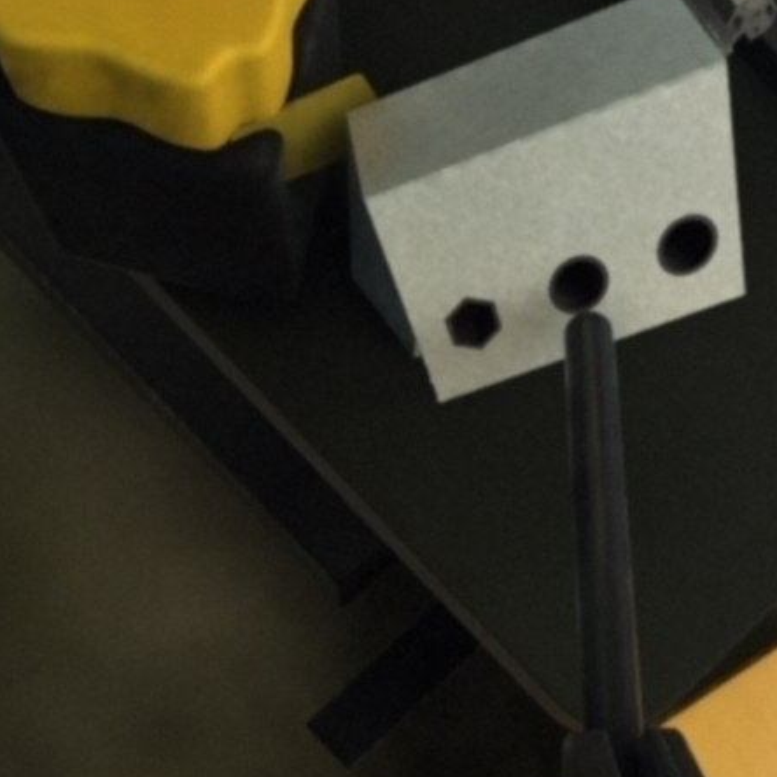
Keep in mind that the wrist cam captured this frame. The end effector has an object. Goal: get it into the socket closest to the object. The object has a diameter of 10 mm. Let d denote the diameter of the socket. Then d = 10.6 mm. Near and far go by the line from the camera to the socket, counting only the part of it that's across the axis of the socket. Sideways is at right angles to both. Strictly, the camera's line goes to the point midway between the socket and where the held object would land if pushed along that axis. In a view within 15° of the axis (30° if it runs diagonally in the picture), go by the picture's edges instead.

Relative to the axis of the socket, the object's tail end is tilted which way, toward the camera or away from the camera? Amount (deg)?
away, 9 degrees
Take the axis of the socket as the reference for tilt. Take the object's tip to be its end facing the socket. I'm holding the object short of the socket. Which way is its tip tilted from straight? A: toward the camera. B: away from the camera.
A
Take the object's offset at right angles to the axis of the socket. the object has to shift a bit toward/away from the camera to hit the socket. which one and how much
toward, 2.0 mm
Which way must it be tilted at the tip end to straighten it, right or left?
left
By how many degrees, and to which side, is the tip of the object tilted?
14° to the right
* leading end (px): (587, 323)
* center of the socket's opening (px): (578, 285)
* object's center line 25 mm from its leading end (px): (593, 420)
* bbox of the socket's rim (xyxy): [553, 260, 603, 309]
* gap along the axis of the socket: 10.6 mm
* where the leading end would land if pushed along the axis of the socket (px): (576, 296)
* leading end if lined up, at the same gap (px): (590, 312)
